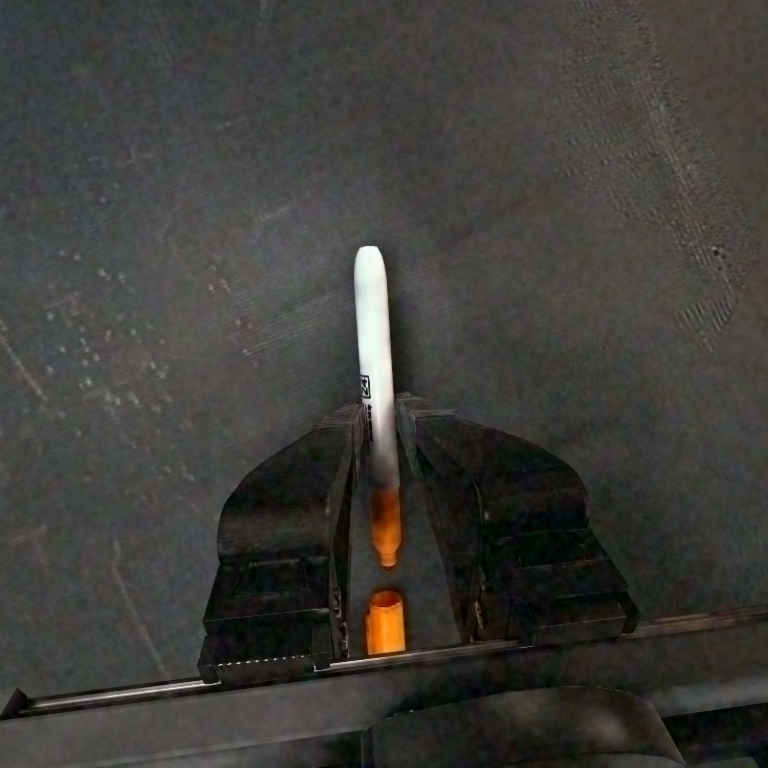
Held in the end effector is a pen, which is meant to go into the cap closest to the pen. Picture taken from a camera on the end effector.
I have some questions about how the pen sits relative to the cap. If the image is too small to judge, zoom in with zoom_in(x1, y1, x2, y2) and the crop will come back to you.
zoom_in(320, 500, 460, 640)
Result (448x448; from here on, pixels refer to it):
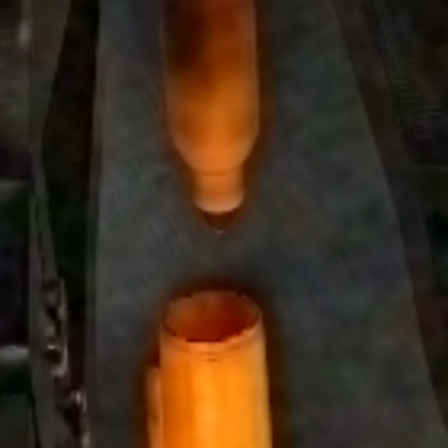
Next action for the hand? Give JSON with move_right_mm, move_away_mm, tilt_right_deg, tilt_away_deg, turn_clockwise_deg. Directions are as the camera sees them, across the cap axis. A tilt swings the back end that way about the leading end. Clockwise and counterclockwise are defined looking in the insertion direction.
{"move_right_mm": -2.0, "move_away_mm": 2.9, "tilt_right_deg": 0, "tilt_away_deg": 11, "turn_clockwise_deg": 0}
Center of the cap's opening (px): [210, 315]
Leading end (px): [220, 230]
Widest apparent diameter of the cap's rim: 89 px
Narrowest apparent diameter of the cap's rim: 47 px
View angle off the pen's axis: 54°
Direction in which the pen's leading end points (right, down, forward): [0.06, 0.98, 0.19]
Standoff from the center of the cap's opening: 0.0120 m
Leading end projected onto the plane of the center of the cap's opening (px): [226, 327]
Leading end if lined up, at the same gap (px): [204, 221]
